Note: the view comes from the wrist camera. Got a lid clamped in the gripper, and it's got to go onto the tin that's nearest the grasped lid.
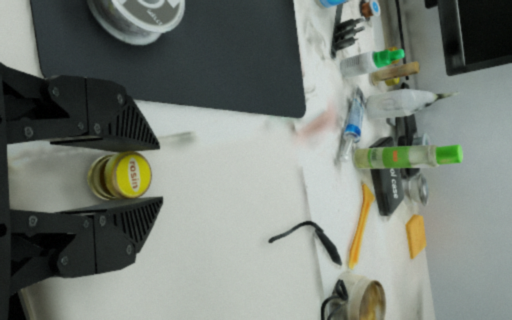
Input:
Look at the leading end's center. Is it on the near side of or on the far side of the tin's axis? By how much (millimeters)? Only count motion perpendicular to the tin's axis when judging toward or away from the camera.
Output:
2.3 mm to the far side
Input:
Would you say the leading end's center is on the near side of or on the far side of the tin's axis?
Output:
far side
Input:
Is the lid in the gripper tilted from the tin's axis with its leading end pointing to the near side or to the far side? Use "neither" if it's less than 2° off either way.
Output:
near side
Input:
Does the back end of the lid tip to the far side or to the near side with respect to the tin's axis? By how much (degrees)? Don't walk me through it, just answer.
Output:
14° to the far side
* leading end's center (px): (125, 175)
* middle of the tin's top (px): (119, 176)
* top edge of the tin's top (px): (118, 155)
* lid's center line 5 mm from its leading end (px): (130, 175)
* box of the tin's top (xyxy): [97, 156, 139, 197]
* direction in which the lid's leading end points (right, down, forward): [-0.85, 0.08, 0.52]
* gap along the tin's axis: 4.5 mm
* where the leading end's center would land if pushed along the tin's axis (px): (122, 175)
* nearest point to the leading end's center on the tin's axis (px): (122, 176)
